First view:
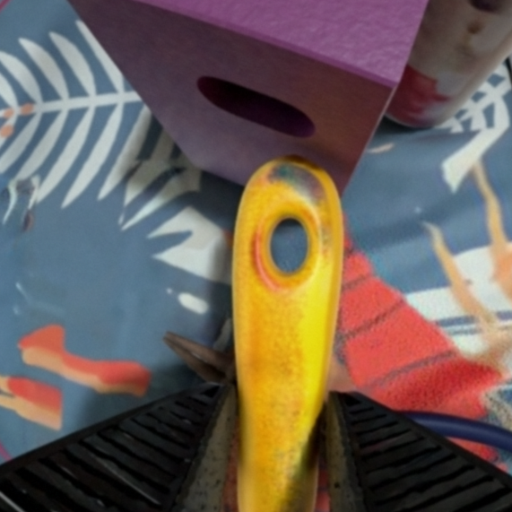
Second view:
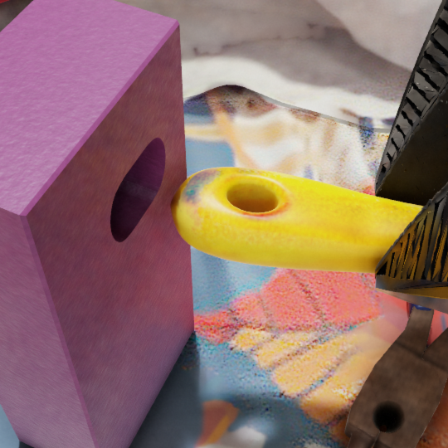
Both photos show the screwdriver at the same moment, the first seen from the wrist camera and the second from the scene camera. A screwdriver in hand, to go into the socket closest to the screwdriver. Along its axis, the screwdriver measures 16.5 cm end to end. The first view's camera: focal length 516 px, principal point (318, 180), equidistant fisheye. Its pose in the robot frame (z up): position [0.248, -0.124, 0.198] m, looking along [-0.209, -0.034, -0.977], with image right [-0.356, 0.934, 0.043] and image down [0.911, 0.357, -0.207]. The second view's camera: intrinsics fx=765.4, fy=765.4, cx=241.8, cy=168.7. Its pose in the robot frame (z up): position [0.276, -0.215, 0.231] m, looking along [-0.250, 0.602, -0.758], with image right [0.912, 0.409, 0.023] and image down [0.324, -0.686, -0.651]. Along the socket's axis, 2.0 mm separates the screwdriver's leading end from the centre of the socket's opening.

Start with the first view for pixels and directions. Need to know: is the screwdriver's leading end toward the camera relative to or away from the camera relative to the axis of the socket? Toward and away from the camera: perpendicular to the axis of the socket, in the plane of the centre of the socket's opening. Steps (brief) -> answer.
The first view: leading end at (293, 154), socket at (255, 108)
The second view: leading end at (170, 203), socket at (139, 189)
Let g be the gap along the axis, d the offset away from the first view's camera, and s the offset to the right in the first view
s ≈ 9.0 mm
In the first view it looks 4.7 mm out along the axis: 0.96 g + 0.29 d - 0.02 s = 4.7
In the second view it looks 0.4 mm across the axis (down is positive): 0.68 d - 0.73 s = 0.4
Solving: g = 2.0 mm, d = 10.2 mm
So: away

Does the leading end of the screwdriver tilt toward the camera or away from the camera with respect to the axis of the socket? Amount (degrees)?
toward, 2°

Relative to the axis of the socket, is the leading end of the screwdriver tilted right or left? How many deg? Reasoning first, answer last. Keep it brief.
Leading end at (293, 154)
50 mm back along its center line: (278, 428)
If it were straight, that would be at (190, 415)
The difference has a component of 88.7 px right
At about 5.61 px/mm, that's 88.7 / 5.61 = 15.8 mm
Its tail end leans asin(15.8 / 50) = 18° that way, so its leading end points left
So: left, 18°
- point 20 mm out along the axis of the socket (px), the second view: (237, 226)
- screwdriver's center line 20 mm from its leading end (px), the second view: (267, 218)
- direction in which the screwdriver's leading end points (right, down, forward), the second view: [-0.99, -0.15, -0.01]
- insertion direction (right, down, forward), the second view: [-0.91, -0.32, 0.25]
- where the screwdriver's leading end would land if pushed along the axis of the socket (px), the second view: (161, 200)
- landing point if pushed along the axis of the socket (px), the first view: (297, 144)

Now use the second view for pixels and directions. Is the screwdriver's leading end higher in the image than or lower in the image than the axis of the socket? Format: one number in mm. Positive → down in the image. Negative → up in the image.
+0.4

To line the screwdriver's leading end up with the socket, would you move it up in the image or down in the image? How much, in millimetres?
up, 0.4 mm
